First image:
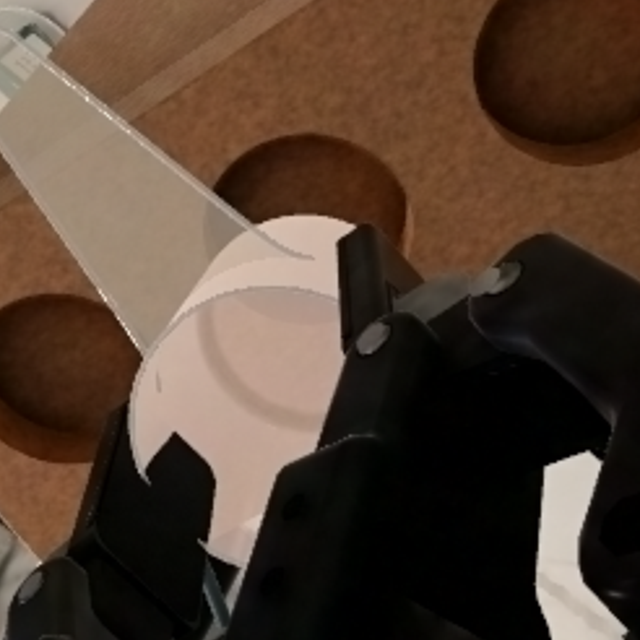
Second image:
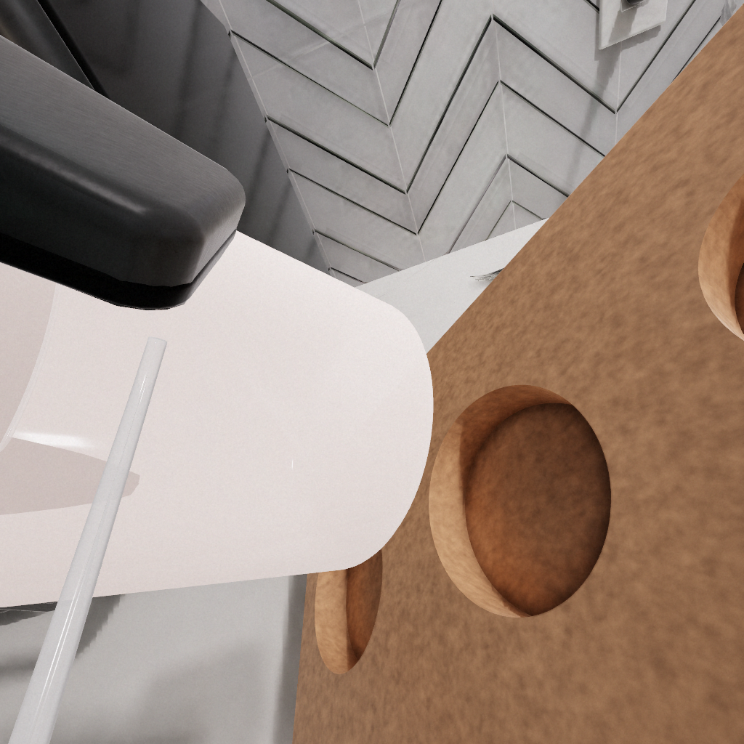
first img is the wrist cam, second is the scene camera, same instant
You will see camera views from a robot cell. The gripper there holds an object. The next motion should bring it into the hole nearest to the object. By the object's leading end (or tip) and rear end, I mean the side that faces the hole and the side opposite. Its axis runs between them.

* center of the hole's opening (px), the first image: (307, 231)
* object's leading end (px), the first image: (310, 320)
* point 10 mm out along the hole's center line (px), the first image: (308, 251)
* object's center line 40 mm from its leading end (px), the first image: (286, 412)
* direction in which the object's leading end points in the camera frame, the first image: [0.18, -0.19, 0.97]
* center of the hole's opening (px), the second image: (496, 485)
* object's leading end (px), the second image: (354, 426)
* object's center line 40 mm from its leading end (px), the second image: (67, 372)
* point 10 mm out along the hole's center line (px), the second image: (461, 474)
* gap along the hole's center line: 36 mm
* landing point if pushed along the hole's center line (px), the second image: (498, 475)
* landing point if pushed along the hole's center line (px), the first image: (306, 241)

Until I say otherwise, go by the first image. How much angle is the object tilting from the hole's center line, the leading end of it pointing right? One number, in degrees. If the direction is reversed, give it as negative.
6

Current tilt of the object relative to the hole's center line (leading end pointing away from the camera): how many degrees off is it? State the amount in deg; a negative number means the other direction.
8

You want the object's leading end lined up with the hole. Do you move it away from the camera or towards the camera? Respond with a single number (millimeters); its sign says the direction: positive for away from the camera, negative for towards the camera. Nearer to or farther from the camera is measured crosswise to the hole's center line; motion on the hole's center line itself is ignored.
-2
